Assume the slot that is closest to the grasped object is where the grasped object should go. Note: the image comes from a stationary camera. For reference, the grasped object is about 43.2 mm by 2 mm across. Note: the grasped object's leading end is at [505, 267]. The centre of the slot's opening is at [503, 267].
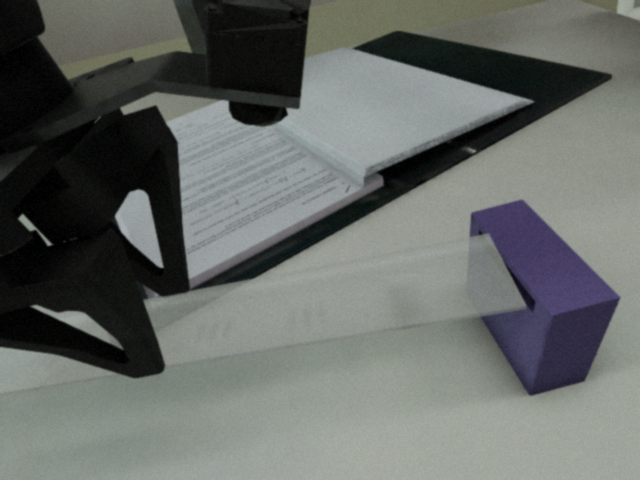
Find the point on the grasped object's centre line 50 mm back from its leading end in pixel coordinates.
[384, 289]
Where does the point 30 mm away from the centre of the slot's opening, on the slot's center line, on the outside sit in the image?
[439, 284]
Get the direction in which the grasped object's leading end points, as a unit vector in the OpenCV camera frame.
[0.97, -0.20, -0.15]
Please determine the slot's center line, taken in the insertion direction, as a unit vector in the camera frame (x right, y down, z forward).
[0.97, -0.25, 0.02]
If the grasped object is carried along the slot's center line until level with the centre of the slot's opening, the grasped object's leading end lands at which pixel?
[520, 263]
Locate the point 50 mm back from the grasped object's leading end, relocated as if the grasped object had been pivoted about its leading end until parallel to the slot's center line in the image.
[387, 298]
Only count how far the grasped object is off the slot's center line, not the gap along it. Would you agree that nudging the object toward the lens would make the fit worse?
Yes
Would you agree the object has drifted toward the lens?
Yes
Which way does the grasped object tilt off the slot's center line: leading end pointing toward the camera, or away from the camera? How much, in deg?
toward, 9 degrees
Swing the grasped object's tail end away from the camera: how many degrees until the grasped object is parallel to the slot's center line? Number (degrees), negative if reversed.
-9
